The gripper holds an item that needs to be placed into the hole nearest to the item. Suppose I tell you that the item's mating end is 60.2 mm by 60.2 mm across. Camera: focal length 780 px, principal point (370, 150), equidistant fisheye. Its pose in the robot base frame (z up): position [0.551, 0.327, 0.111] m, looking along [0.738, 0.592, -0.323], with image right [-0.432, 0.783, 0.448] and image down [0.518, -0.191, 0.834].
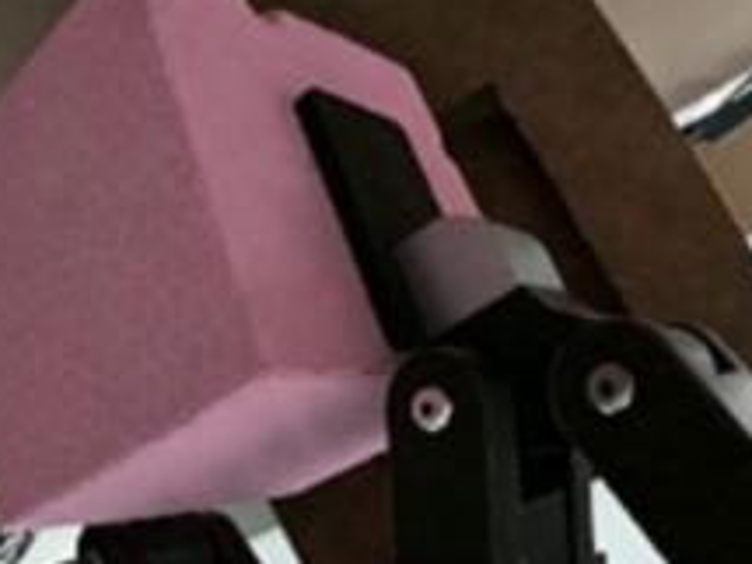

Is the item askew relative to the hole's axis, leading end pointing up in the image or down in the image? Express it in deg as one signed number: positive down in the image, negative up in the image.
0

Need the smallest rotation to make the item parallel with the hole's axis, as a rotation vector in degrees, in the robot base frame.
[-7, 6, -16]

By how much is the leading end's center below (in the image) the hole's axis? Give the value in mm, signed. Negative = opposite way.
3.0

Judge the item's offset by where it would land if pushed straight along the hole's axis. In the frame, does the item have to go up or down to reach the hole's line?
It has to go up in the frame.

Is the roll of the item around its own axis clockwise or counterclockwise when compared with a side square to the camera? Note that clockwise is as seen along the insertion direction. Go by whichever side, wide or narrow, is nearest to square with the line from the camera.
Counterclockwise

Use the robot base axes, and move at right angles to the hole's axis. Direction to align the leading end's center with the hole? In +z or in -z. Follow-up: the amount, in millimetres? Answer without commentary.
+z, 3.1 mm

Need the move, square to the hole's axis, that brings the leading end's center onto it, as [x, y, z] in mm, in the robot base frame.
[-9.0, 8.1, 3.1]

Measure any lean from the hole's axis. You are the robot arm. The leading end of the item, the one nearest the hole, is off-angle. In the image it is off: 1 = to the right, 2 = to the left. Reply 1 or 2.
1

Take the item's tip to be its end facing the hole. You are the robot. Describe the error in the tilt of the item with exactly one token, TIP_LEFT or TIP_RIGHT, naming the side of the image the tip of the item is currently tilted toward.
TIP_RIGHT

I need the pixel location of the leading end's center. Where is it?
(350, 288)

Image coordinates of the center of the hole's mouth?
(438, 276)

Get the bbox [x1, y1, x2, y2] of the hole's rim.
[256, 78, 643, 472]

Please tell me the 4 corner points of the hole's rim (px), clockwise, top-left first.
(256, 221), (493, 78), (643, 333), (378, 472)

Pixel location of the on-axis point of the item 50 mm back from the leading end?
(129, 269)

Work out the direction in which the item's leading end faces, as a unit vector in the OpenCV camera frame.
[0.58, 0.18, 0.79]

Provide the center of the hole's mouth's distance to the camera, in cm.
16.1 cm

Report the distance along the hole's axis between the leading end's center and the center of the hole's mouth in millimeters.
Hard to tell from nearly end-on: roughly 16 to 33 mm. A side view would help.

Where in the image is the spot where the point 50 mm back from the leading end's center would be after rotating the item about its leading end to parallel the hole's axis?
(222, 272)

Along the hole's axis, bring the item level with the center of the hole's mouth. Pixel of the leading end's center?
(381, 292)
